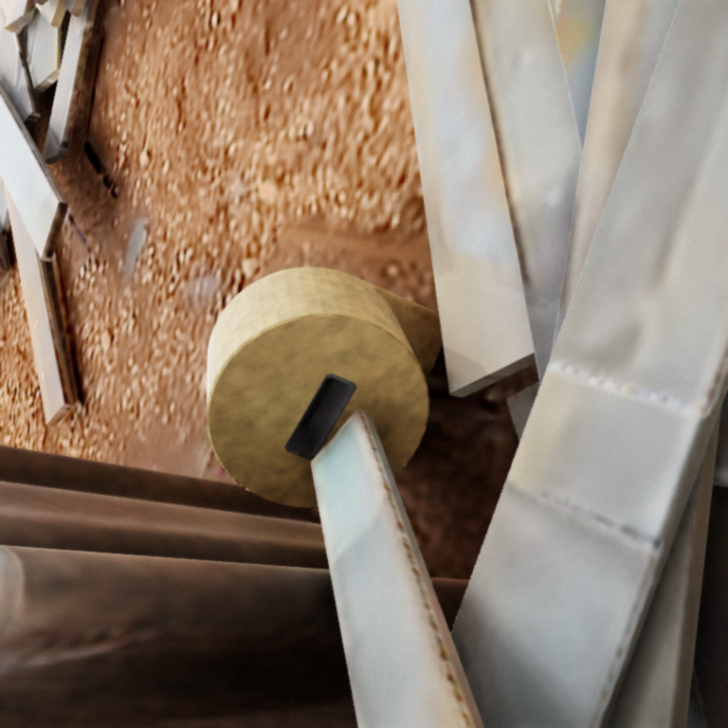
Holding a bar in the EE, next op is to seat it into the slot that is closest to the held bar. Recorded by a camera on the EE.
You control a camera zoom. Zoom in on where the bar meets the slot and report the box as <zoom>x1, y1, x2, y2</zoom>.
<zoom>180, 300, 480, 600</zoom>
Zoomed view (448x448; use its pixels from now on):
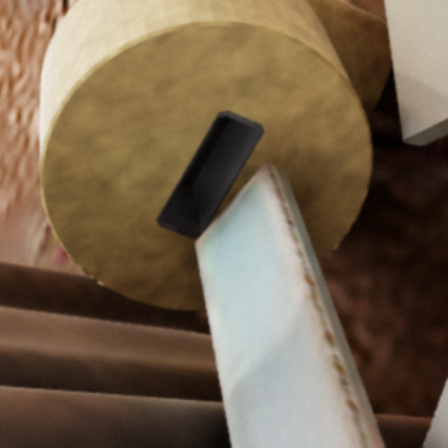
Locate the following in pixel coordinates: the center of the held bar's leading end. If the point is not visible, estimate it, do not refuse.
(240,211)
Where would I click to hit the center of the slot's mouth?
(209,176)
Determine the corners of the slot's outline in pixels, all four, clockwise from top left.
(220,113), (262,131), (199,236), (158,220)
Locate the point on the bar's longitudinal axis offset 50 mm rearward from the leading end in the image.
(286,383)
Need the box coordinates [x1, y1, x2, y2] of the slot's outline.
[158, 113, 262, 236]
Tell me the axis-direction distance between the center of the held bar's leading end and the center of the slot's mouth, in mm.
4.3 mm
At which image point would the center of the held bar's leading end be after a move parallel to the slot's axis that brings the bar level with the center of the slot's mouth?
(237,198)
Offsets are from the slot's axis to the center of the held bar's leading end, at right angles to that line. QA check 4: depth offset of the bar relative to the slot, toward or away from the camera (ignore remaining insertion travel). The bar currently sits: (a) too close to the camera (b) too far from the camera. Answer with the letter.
b
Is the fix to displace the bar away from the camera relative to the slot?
No
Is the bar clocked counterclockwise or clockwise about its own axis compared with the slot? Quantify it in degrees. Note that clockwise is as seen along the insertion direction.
Clockwise, 12.1 degrees
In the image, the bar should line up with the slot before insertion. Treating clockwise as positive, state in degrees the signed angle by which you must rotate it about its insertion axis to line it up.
-12.1°
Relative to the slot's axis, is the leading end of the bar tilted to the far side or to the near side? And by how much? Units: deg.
Far side, 5.1 degrees
